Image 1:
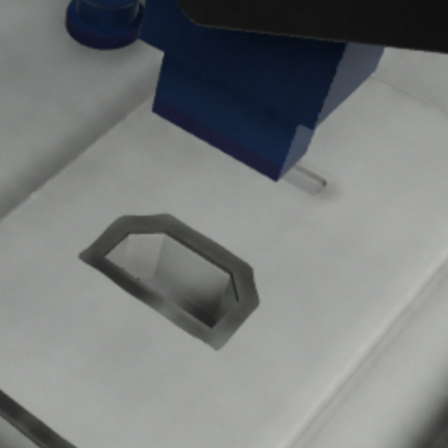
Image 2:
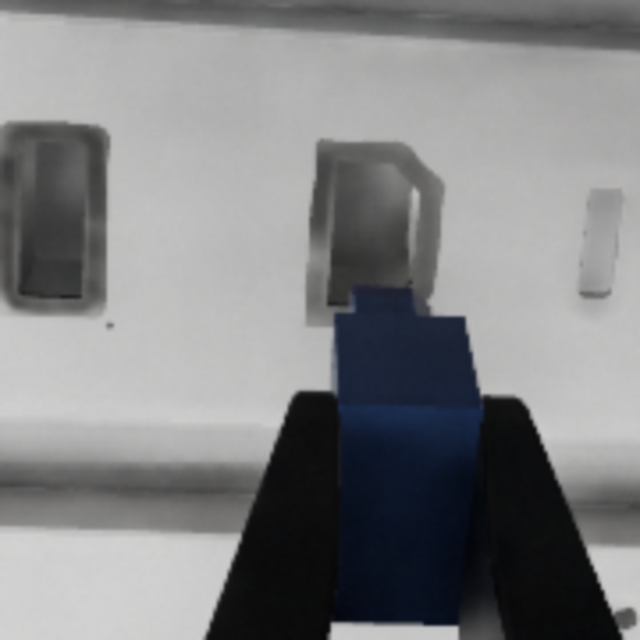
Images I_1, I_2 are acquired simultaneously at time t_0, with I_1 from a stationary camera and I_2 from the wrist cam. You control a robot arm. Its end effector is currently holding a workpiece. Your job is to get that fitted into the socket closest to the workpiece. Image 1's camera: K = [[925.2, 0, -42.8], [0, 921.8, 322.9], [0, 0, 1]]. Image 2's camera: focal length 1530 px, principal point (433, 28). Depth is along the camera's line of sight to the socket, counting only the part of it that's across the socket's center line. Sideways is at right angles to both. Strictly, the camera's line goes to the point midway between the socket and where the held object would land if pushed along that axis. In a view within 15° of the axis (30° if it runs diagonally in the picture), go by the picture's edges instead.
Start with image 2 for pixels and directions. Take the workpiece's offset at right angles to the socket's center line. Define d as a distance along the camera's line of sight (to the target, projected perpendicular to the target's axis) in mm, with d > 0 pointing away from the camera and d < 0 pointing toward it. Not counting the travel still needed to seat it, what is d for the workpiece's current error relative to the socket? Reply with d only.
1.6
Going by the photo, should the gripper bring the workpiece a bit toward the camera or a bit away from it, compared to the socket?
A bit toward the camera, 1.6 mm.
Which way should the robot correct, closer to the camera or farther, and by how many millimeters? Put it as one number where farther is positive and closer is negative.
-1.6 mm
